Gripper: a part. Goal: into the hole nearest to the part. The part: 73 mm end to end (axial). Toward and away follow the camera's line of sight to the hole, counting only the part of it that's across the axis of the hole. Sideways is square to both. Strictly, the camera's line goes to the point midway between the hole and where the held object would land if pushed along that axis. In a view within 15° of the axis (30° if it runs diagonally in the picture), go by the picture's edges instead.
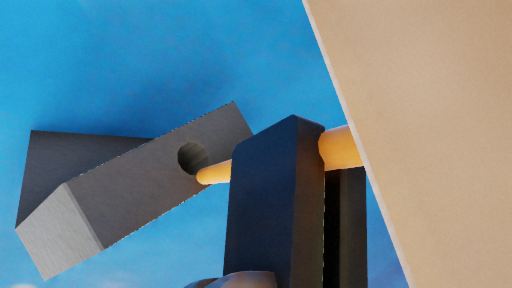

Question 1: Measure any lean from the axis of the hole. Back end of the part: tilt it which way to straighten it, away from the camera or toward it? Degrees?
Away from the camera, 5°
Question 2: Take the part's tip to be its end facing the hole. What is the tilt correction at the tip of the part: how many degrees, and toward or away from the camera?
5° toward the camera
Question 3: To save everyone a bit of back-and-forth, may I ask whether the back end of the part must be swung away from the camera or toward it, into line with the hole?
Away
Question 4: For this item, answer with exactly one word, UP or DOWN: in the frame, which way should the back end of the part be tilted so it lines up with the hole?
UP
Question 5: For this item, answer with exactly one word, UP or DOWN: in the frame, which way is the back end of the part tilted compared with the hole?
DOWN
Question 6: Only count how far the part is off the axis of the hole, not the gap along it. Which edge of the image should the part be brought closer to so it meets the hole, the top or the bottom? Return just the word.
top
